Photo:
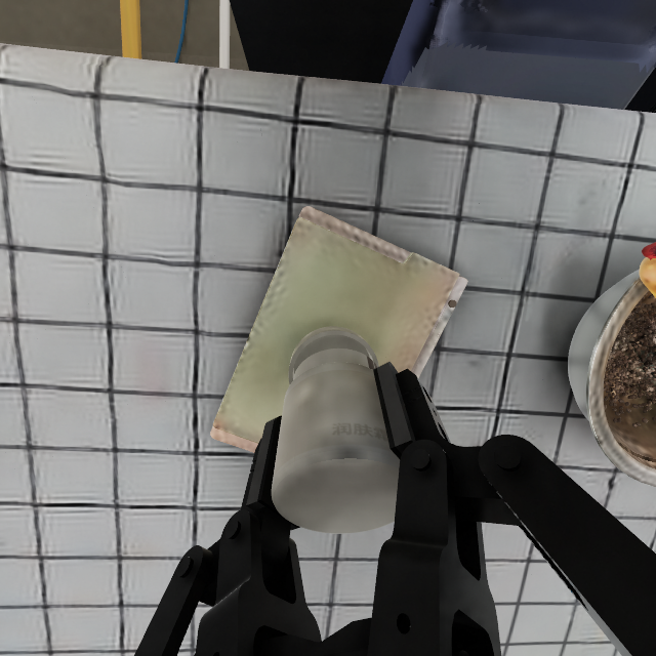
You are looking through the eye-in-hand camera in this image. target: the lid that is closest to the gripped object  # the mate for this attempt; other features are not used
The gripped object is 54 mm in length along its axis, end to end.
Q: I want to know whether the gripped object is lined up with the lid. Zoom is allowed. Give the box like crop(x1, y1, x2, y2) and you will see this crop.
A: crop(200, 280, 440, 520)
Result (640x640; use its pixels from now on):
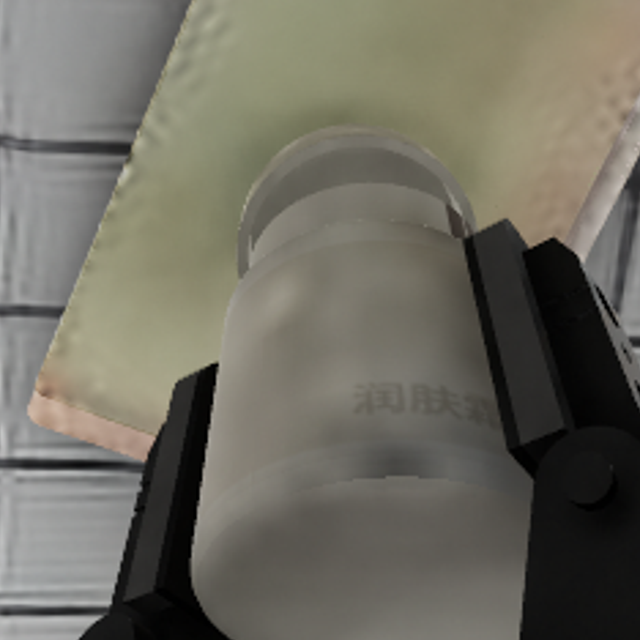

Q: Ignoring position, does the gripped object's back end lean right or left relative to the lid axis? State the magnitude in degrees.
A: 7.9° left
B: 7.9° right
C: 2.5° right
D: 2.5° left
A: A

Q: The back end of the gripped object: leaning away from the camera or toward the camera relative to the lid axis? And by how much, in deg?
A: away, 21.2°

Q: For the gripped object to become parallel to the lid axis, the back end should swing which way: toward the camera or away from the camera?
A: toward

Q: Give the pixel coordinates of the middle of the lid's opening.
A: (359, 254)

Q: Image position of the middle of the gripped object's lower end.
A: (367, 276)

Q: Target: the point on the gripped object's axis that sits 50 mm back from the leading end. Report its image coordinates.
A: (385, 562)

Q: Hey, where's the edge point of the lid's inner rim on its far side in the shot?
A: (385, 354)

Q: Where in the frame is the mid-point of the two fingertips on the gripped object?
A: (366, 357)

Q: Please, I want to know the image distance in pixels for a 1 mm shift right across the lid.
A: 5.2

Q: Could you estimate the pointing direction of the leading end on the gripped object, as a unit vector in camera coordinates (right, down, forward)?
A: [-0.02, -0.54, 0.84]

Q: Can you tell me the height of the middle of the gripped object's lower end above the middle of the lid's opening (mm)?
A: 10.8 mm

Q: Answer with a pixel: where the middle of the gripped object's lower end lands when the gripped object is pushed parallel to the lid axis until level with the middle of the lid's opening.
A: (361, 255)
